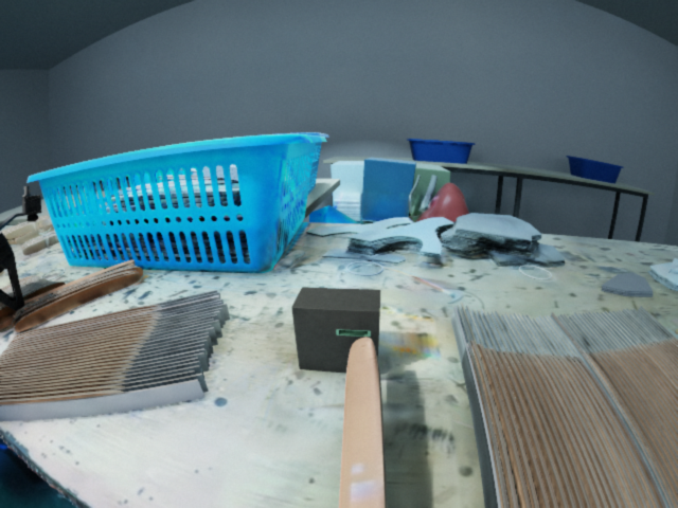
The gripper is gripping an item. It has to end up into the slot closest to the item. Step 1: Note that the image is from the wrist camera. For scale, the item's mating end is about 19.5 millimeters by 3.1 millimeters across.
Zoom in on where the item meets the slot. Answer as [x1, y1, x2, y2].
[300, 310, 420, 430]
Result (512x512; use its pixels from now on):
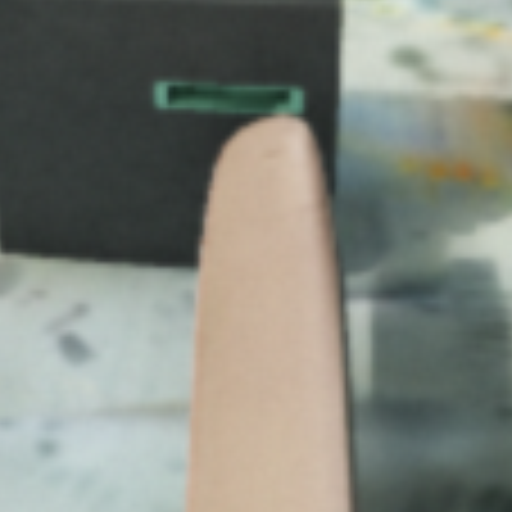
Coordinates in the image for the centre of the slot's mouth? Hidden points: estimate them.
(229, 98)
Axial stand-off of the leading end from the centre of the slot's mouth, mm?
8 mm
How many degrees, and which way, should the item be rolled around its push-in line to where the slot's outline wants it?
22° clockwise.
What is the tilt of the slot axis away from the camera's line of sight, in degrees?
35°
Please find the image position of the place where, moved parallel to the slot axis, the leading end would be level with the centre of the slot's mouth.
(270, 98)
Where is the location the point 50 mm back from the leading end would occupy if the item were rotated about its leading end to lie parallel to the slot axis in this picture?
(238, 345)
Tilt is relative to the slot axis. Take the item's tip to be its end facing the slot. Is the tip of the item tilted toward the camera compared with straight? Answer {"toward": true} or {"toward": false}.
{"toward": true}
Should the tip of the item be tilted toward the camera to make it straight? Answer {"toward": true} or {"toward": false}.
{"toward": false}
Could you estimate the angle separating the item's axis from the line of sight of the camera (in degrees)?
40°
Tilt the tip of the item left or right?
Right
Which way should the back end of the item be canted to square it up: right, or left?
It should be canted left.
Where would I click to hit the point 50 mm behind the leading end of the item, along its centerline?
(271, 365)
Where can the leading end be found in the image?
(267, 126)
